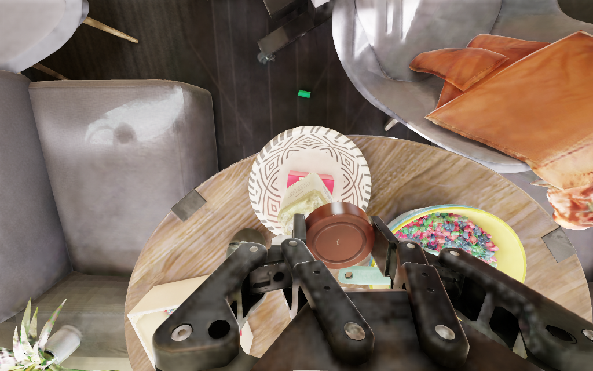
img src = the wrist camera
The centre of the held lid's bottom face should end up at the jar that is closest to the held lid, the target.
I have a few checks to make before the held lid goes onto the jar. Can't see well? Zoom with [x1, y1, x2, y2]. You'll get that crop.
[240, 160, 420, 340]
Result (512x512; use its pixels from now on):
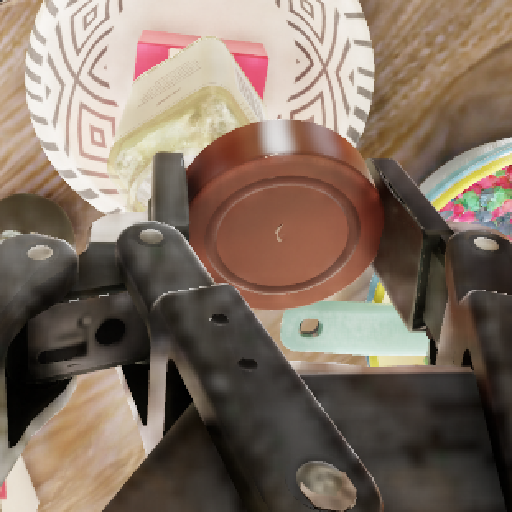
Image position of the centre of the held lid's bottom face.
(273, 200)
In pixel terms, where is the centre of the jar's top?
(198, 216)
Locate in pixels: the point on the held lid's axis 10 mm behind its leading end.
(280, 230)
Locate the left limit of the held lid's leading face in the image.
(175, 210)
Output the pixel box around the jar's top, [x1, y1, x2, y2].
[125, 147, 271, 281]
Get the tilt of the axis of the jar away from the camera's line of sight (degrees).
26
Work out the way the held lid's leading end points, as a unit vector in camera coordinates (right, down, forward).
[-0.01, -0.50, 0.87]
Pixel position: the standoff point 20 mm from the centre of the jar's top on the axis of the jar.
(197, 254)
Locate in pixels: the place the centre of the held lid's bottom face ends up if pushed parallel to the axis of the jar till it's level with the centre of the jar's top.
(265, 167)
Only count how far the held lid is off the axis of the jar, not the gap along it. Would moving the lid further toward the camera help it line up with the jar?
No
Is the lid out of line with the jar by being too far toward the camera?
Yes
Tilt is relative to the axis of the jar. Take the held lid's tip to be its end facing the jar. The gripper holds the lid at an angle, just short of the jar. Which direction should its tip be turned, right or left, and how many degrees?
Right, 2 degrees
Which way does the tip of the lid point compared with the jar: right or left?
Left
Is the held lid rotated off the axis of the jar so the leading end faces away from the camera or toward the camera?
toward
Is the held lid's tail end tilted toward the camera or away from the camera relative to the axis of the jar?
away
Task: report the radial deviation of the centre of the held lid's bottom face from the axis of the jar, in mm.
22
